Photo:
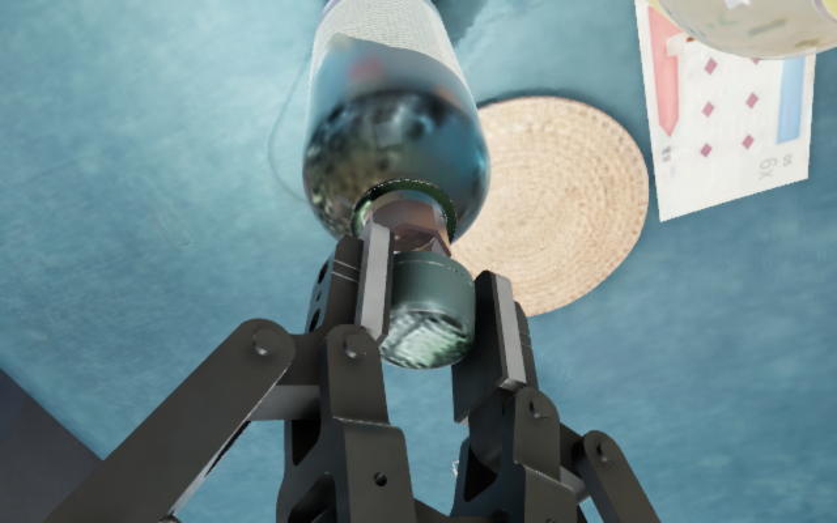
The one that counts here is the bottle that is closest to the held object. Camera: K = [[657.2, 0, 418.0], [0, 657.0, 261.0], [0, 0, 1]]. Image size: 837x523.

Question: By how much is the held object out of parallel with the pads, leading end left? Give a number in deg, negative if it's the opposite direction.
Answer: -1
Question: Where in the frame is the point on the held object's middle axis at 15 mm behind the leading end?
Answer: [417, 331]
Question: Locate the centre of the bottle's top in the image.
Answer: [408, 259]
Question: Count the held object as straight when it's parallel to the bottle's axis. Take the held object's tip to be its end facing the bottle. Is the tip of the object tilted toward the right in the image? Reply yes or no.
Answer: yes
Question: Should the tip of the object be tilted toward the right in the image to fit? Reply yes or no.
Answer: no
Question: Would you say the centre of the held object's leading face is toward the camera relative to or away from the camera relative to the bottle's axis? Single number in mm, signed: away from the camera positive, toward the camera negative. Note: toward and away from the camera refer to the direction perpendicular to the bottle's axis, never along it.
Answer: +3.7
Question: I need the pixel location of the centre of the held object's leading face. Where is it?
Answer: [421, 285]
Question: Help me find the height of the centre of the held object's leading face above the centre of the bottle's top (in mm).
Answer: 7.6 mm
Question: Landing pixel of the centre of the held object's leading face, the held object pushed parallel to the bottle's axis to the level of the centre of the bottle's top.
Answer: [418, 269]
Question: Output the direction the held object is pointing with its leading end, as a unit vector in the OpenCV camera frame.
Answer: [0.06, -0.75, 0.66]
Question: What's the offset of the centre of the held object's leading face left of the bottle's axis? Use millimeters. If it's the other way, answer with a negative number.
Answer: -2.4
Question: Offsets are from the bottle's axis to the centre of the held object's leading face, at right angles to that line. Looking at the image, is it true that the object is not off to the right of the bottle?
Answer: No
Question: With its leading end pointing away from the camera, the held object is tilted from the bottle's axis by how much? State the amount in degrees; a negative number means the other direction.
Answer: -12
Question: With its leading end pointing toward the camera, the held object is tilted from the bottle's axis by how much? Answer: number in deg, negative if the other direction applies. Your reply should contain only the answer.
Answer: +12
